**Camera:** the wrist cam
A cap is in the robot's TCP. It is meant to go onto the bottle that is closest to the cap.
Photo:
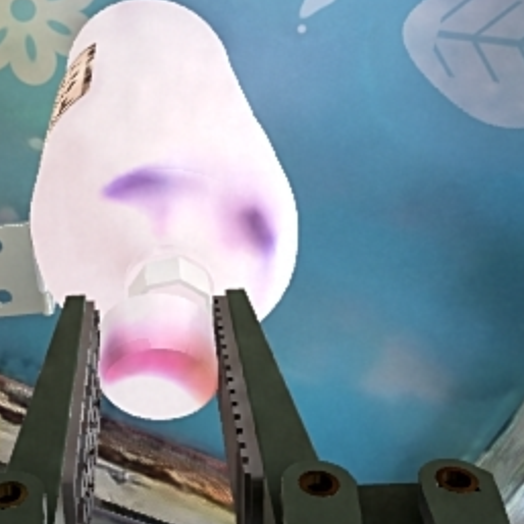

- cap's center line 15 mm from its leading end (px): (158, 382)
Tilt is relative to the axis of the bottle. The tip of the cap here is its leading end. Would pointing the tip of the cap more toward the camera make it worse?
Yes
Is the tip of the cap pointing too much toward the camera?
Yes
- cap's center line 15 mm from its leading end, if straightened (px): (158, 370)
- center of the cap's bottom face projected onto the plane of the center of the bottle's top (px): (155, 307)
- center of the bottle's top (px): (171, 317)
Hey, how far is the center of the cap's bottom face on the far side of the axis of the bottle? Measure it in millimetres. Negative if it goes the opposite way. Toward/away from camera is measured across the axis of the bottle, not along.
-3
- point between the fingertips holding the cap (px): (157, 342)
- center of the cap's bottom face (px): (156, 334)
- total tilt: 14°
